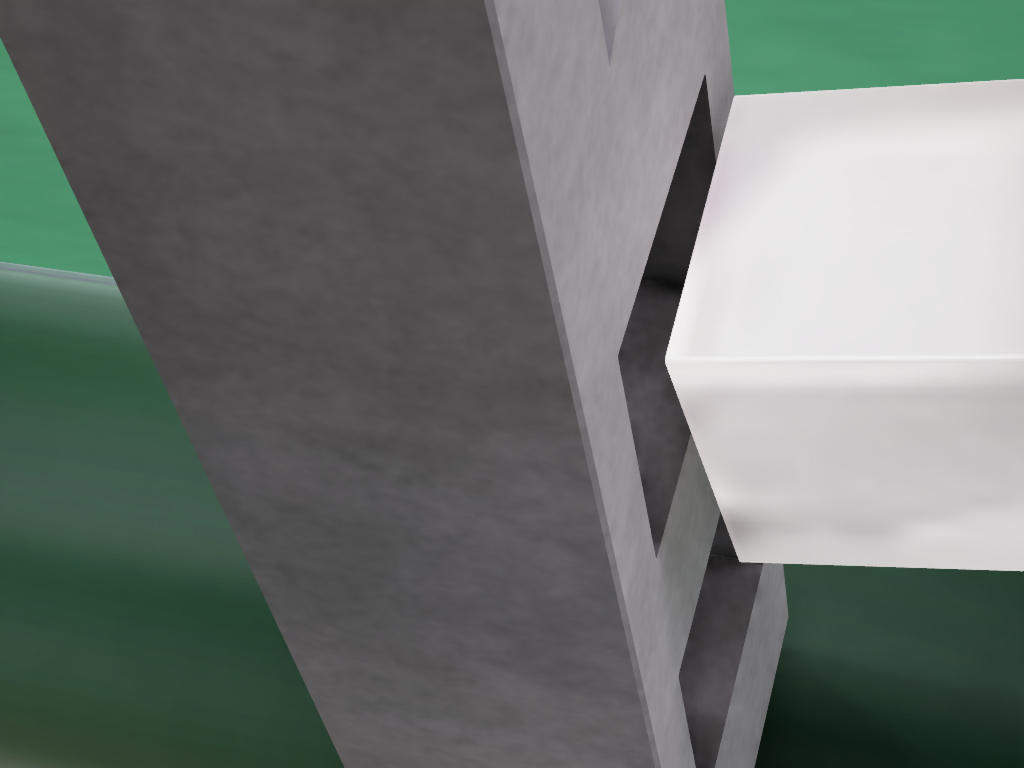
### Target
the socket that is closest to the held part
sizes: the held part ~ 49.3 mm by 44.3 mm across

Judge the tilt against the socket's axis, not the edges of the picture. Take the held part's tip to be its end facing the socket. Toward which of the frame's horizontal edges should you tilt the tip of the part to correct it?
Toward the top edge

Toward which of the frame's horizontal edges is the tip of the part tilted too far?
Toward the bottom edge

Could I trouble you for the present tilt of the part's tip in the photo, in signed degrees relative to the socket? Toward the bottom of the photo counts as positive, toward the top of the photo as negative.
+7°

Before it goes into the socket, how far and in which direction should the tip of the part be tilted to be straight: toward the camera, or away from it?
6° toward the camera

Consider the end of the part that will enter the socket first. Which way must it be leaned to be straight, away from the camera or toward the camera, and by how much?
Toward the camera, 6°

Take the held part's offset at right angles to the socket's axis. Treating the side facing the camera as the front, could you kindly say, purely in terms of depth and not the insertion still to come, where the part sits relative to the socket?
Behind it

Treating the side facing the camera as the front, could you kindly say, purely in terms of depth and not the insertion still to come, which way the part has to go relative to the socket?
Toward the front

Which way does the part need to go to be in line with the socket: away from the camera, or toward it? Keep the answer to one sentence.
It needs to go toward the camera.

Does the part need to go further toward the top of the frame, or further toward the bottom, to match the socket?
Further toward the top
